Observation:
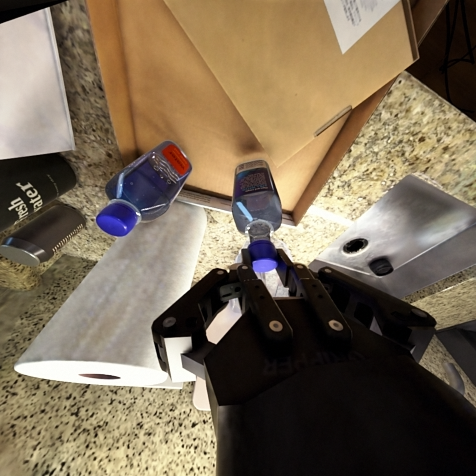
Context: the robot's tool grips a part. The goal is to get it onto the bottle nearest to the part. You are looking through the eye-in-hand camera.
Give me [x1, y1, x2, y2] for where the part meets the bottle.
[210, 210, 310, 310]
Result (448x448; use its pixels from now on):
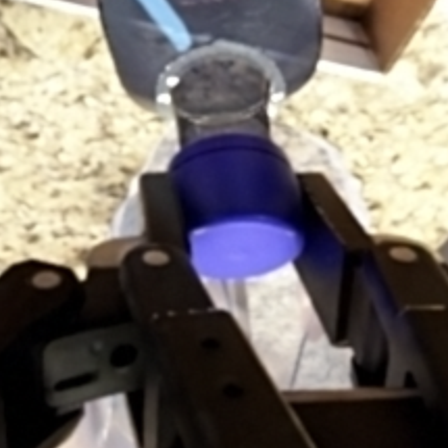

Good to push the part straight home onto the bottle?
Not yet. Tilt the part's back end 9° closer to the camera, pivoting on its leading end. Then slide it straight on.

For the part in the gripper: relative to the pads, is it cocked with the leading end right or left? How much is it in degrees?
1° right
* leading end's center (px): x=227, y=169
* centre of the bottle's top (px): x=225, y=148
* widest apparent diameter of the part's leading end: 127 px
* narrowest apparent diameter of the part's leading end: 71 px
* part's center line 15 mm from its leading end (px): x=234, y=225
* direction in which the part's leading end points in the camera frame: [-0.01, -0.78, 0.62]
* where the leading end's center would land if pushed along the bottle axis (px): x=224, y=148
